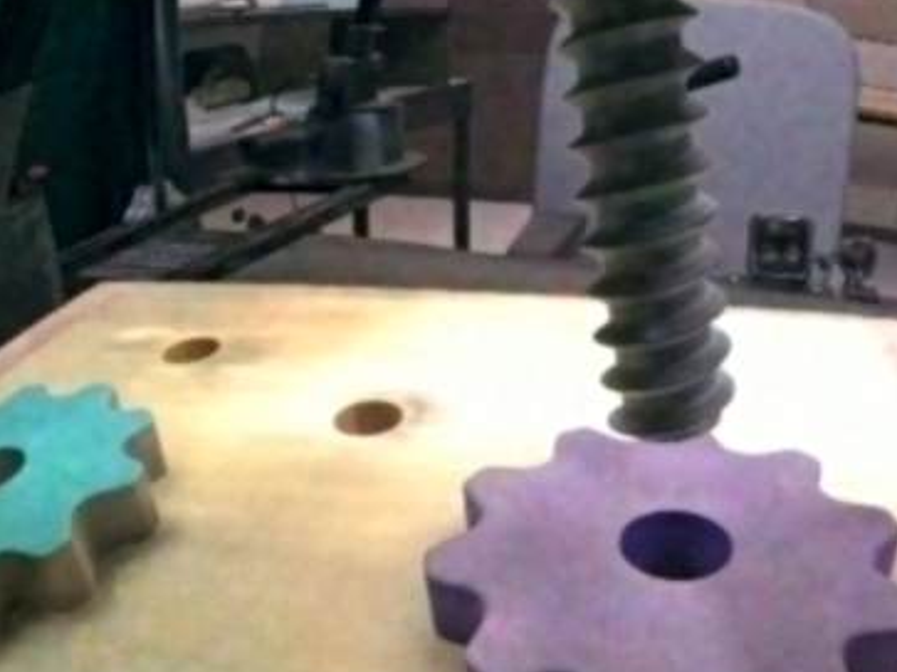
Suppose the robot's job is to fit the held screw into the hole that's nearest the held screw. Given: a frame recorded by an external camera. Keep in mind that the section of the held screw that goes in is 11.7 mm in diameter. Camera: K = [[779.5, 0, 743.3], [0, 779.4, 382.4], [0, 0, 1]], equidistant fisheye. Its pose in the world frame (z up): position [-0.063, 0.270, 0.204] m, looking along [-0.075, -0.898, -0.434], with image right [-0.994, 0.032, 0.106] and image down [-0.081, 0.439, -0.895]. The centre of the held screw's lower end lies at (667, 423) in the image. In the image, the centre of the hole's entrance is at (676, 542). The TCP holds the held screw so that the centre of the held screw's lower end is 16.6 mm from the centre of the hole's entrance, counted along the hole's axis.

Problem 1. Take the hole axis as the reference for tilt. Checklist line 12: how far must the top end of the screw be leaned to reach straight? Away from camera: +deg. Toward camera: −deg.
-3°
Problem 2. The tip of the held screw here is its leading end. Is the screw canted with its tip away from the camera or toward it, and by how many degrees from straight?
Tip toward the camera, 3°
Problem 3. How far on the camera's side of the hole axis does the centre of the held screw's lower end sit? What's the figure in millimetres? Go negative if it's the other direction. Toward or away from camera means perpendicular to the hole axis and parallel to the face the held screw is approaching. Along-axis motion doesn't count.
4.0
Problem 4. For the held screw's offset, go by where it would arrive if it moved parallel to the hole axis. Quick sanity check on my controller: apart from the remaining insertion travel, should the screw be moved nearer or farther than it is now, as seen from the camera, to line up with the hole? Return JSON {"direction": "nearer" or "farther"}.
{"direction": "farther"}
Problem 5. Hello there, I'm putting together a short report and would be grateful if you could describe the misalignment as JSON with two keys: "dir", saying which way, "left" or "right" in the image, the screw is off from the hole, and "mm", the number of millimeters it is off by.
{"dir": "left", "mm": 1.7}
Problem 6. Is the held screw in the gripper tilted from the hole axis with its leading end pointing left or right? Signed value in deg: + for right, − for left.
11
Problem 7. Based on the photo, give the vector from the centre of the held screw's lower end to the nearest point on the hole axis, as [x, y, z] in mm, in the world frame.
[-1.6, -4.0, 0.0]
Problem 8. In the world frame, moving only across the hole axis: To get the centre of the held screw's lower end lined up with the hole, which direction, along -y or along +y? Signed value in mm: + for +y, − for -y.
-4.0
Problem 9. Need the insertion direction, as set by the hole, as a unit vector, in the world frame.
[0.00, 0.00, -1.00]
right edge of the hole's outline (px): (733, 546)
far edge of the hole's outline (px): (677, 509)
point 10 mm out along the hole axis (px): (682, 463)
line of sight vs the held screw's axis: 65 deg
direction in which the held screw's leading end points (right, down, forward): [0.08, 0.92, 0.39]
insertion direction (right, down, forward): [-0.11, 0.89, 0.43]
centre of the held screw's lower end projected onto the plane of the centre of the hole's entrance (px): (658, 565)
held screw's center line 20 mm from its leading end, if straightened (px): (684, 205)
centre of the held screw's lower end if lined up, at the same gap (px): (686, 404)
